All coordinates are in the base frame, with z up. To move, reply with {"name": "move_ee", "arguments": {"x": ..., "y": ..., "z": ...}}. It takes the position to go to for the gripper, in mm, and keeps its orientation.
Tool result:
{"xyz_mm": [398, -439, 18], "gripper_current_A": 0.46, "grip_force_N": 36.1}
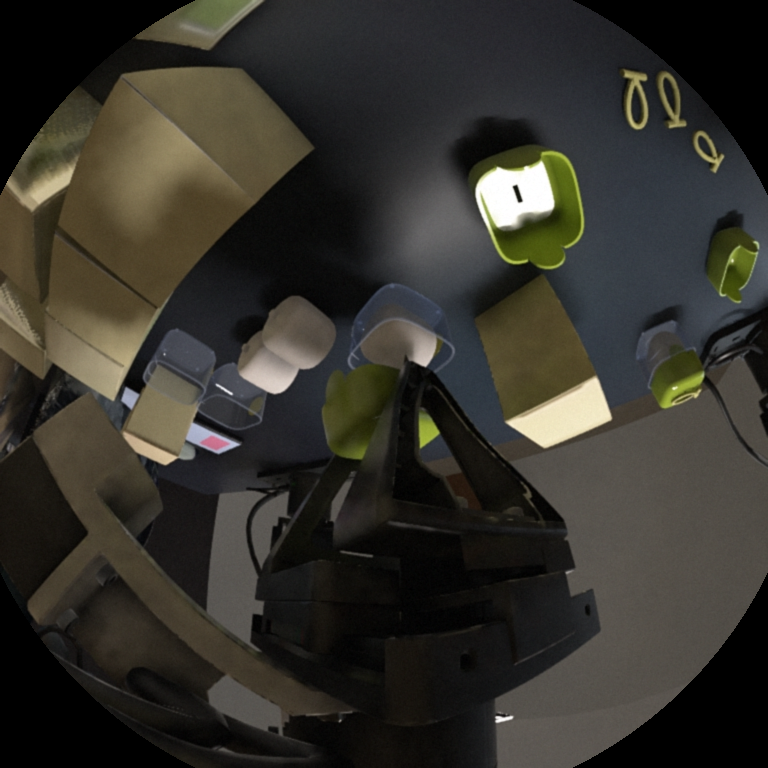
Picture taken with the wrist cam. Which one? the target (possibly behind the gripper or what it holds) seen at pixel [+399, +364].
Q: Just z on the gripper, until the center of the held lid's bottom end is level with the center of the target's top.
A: {"name": "move_ee", "arguments": {"x": 398, "y": -439, "z": 4}}

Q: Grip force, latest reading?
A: 36.1 N
